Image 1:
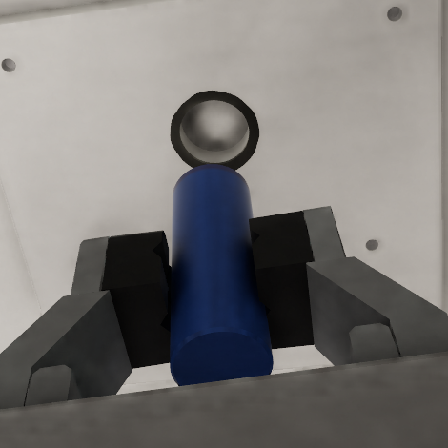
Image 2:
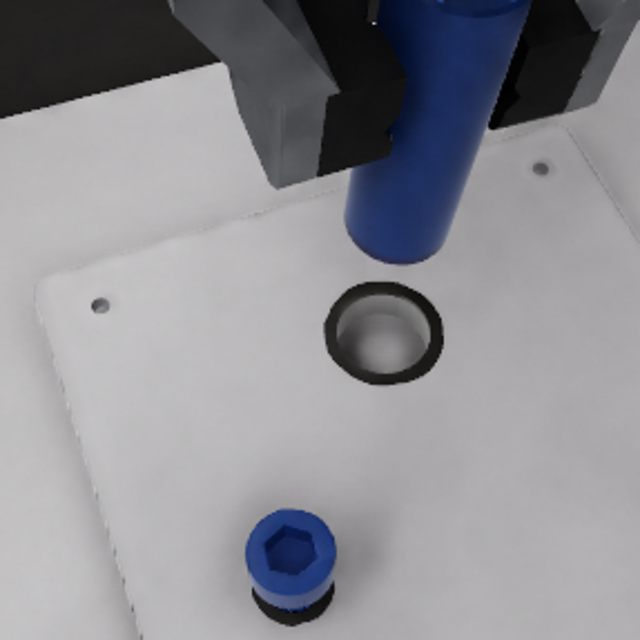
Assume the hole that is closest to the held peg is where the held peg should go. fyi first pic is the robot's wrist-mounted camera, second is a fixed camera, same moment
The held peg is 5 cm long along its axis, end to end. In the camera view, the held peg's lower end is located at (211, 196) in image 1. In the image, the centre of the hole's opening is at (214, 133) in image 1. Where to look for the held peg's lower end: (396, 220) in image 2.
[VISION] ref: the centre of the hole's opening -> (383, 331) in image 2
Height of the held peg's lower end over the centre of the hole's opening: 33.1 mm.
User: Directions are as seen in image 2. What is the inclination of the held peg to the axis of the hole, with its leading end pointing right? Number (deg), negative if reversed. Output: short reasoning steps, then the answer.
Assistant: Leading end at (396, 220)
30 mm back along its center line: (432, 84)
If it were straight, that would be at (413, 72)
The difference has a component of 19.9 px right
At about 8.14 px/mm, that's 19.9 / 8.14 = 2.4 mm
Its back end leans asin(2.4 / 30) = 5° that way, so its leading end points left
Answer: -5
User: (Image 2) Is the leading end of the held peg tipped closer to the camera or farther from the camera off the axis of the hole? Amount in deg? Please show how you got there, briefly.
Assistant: Leading end at (396, 220)
30 mm back along its center line: (432, 84)
If it were straight, that would be at (413, 72)
The difference has a component of 9.6 px closer to the camera
At about 6.11 px/mm, that's 9.6 / 6.11 = 1.6 mm
Its back end leans asin(1.6 / 30) = 3° that way, so its leading end points farther from the camera
Answer: farther, 3°
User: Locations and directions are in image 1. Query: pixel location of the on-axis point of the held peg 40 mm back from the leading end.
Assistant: (218, 326)
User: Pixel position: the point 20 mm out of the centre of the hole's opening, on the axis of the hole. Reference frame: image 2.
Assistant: (390, 270)
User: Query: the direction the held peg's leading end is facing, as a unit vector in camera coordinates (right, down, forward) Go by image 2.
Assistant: [-0.14, 0.38, 0.91]
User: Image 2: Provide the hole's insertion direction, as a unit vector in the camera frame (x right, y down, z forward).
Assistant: [-0.07, 0.44, 0.90]
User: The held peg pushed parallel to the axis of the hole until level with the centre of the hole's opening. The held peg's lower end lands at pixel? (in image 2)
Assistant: (383, 330)
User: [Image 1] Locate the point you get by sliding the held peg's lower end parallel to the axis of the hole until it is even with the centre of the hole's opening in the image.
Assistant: (214, 132)
